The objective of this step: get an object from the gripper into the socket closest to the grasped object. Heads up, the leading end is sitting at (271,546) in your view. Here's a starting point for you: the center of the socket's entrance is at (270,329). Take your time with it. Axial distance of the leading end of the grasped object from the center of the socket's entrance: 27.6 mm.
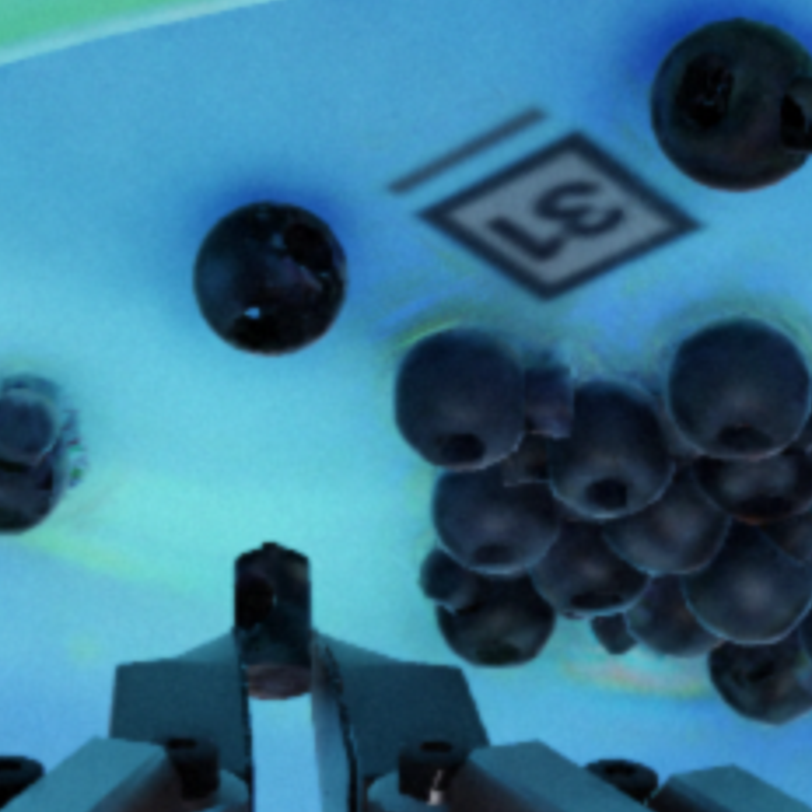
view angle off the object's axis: 63°
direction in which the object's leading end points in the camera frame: [0.00, -0.80, 0.59]
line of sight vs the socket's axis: 57°
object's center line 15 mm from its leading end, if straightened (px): (273,678)
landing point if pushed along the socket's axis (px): (268,329)

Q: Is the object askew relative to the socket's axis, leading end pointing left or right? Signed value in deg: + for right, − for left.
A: 0
